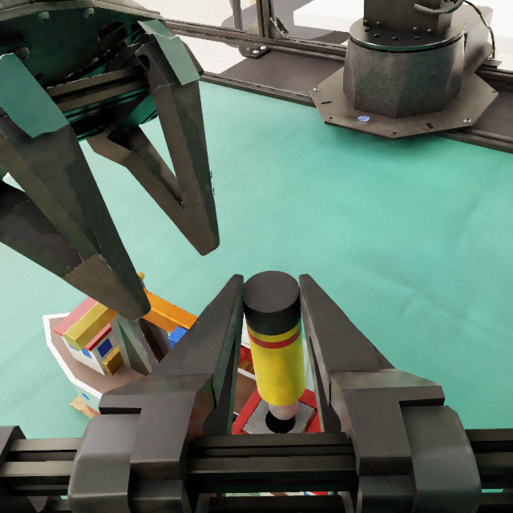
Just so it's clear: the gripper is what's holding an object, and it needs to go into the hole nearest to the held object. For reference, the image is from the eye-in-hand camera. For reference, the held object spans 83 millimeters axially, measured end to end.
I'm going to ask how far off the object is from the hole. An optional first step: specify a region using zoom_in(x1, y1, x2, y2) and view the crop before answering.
zoom_in(230, 330, 350, 450)
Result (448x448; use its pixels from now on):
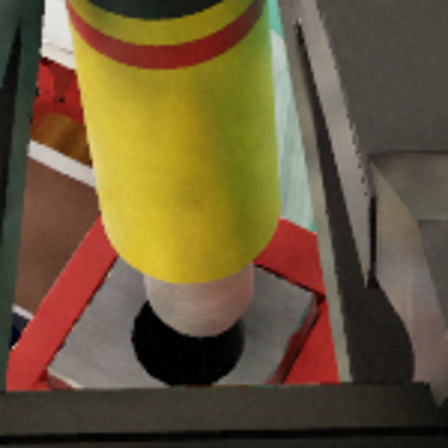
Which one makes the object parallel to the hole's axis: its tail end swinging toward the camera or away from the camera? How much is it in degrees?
toward, 1 degree
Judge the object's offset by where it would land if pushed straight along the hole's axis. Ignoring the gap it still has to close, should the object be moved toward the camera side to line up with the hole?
Yes
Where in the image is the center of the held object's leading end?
(201, 296)
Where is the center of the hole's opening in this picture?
(188, 334)
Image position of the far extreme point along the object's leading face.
(195, 253)
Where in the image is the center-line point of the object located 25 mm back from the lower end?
(188, 185)
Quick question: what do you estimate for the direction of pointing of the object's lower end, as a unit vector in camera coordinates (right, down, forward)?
[0.10, 0.74, 0.66]
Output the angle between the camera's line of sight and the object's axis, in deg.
31 degrees
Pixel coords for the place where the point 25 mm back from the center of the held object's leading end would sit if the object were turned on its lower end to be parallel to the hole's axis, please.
(187, 188)
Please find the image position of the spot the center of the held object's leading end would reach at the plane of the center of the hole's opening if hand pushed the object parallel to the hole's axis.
(202, 304)
